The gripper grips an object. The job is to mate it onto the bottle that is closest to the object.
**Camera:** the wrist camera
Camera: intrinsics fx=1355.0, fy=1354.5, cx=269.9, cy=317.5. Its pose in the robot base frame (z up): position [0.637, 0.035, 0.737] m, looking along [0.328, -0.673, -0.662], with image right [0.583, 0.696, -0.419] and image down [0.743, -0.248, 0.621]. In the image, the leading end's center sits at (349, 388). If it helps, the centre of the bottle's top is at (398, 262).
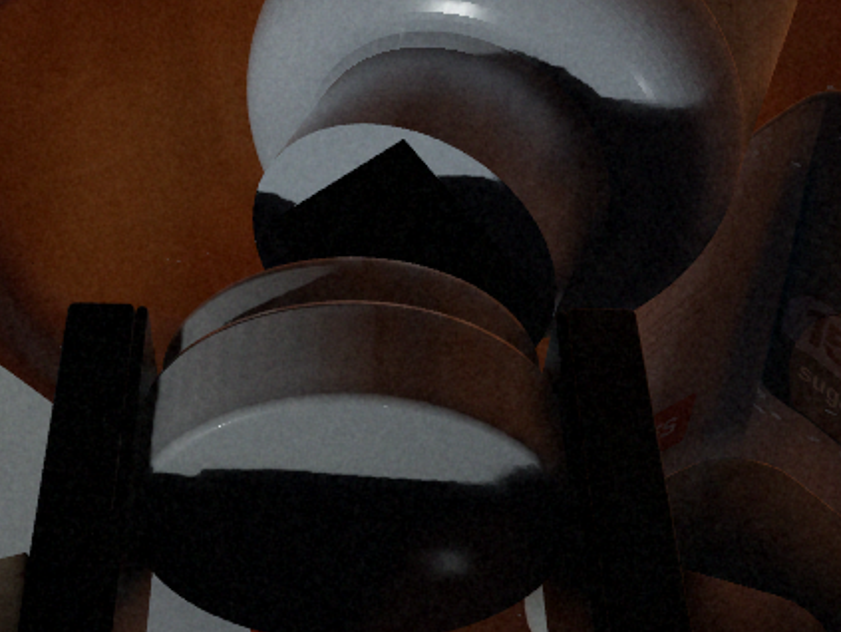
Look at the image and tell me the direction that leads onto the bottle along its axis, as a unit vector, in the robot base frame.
[0.00, 0.00, -1.00]
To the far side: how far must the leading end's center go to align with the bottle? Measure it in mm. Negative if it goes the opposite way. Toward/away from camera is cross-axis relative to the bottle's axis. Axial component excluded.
-6.2
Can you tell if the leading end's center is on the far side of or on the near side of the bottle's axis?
far side
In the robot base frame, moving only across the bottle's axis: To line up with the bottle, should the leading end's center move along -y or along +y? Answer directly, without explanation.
+y
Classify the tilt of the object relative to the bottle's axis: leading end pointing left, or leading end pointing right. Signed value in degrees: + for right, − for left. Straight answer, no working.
-23
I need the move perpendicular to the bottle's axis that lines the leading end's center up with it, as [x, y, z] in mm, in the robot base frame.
[-5.1, 4.2, 0.0]
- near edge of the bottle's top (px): (463, 150)
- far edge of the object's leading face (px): (292, 489)
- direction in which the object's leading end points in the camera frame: [0.04, -0.75, 0.66]
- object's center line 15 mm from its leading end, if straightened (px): (285, 498)
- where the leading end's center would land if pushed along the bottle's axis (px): (394, 311)
